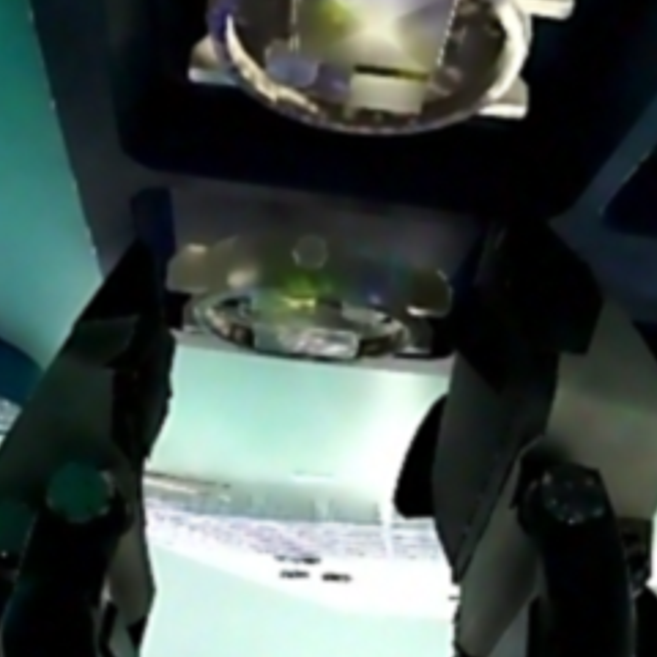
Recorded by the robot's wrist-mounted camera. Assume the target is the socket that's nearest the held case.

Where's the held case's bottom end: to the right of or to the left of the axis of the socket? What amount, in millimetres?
left, 1.3 mm

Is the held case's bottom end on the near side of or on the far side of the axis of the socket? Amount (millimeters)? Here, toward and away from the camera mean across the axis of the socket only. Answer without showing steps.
near side, 13.8 mm

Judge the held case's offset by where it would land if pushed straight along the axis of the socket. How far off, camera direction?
13.8 mm too close to the camera.

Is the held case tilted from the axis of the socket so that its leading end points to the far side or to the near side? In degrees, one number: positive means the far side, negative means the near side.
-2

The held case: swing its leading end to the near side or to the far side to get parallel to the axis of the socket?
far side

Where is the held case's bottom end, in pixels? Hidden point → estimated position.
x=311, y=272

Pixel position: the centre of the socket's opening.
x=317, y=291

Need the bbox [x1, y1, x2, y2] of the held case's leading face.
[201, 224, 423, 309]

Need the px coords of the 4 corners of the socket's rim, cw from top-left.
x=129, y=183, x=544, y=238, x=445, y=362, x=156, y=326

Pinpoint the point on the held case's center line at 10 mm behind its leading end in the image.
x=305, y=331

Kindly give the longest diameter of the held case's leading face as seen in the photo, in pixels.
223 px

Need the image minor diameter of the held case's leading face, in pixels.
82 px

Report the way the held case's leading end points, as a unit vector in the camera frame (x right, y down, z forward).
[0.06, -0.89, 0.45]

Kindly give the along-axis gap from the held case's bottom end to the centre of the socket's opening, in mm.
2.3 mm

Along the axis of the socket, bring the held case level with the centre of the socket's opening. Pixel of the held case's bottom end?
x=313, y=259

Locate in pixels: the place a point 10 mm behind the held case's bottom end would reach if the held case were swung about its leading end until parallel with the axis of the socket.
x=306, y=330
